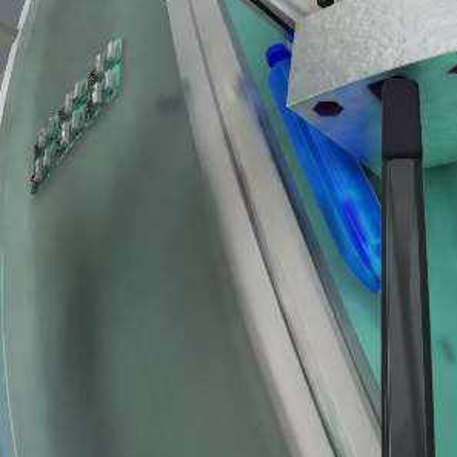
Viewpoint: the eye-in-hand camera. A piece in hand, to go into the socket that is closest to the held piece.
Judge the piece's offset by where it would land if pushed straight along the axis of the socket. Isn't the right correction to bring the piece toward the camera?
No
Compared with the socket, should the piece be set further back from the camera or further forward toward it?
Further back
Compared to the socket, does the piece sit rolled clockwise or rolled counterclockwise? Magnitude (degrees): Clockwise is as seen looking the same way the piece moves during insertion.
25° clockwise
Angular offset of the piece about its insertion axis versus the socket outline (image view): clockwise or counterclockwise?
clockwise
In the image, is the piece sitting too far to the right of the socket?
Yes
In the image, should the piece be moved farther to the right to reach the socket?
No
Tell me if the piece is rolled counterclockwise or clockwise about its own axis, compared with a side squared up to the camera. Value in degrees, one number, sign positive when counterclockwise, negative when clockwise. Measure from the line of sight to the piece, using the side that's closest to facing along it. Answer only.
0
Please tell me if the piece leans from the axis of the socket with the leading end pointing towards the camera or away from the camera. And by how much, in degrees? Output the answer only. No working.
14° away
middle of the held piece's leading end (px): [400, 87]
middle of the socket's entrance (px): [391, 88]
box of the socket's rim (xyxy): [366, 74, 415, 100]
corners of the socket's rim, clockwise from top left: [366, 85], [401, 74], [415, 91], [381, 100]
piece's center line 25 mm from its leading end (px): [401, 135]
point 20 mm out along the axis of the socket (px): [391, 133]
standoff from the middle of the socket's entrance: 4 mm
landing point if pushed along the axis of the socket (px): [400, 79]
